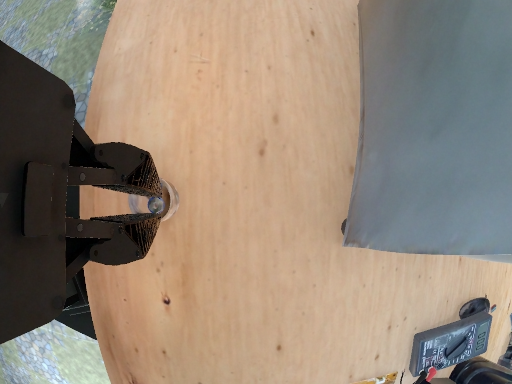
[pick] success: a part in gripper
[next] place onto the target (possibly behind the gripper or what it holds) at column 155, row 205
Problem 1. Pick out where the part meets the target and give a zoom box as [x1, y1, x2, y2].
[100, 150, 200, 250]
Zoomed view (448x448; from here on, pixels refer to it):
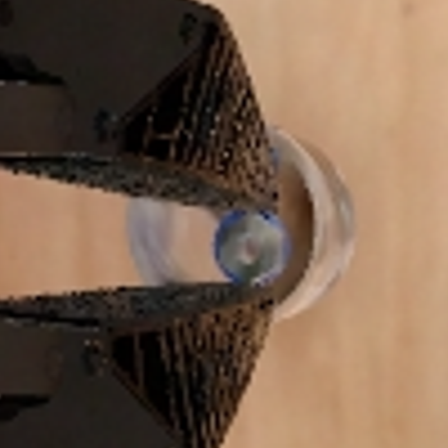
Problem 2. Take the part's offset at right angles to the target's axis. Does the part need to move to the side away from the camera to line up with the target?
Yes
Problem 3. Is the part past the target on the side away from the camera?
No
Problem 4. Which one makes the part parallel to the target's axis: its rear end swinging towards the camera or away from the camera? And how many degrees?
Can't tell exactly from this view: somewhere between 25° towards and 22° away. I'd look again from closer, or from another side.
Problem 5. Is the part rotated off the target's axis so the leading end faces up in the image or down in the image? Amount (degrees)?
Unclear from this view: somewhere between 17° up and 26° down. I'd look again from closer, or from another side.
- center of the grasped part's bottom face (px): x=256, y=248
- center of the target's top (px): x=247, y=246
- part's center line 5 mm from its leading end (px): x=247, y=248
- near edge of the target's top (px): x=283, y=248
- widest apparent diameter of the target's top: 78 px
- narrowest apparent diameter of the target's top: 71 px
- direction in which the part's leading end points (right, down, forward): [-0.07, 0.06, 1.00]
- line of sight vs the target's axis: 20°
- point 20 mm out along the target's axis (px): x=212, y=245
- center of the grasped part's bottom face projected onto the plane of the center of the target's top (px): x=286, y=249
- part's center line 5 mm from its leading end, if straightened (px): x=247, y=248
